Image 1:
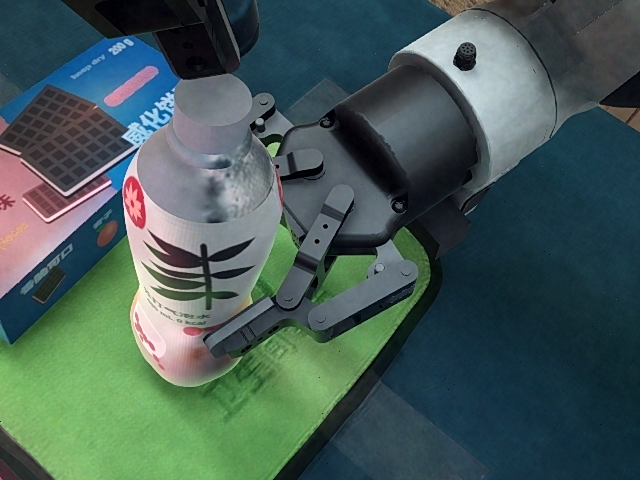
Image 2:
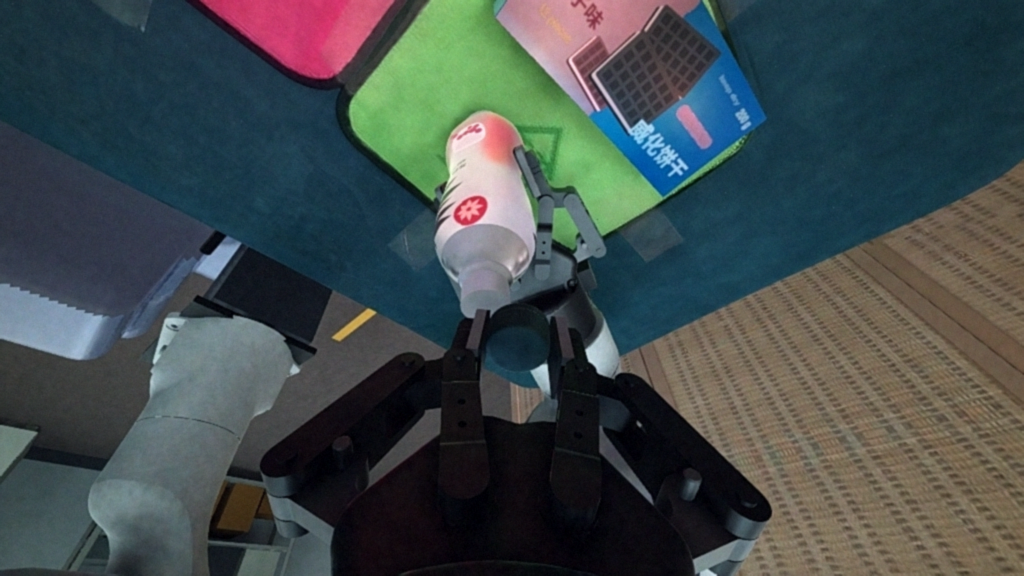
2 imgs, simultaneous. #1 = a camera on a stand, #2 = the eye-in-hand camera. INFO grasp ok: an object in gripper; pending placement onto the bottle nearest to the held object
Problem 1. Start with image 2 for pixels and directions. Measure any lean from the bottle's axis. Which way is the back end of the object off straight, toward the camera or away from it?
Toward the camera, by 14°.
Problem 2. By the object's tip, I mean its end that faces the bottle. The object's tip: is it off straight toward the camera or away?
Away, by 14°.
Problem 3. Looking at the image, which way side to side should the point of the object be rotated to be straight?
Left
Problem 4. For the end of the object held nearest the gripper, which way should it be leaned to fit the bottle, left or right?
right
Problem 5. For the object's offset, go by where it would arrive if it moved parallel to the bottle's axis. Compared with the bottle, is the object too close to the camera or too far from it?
Too far
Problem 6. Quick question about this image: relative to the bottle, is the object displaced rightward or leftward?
It's displaced rightward.
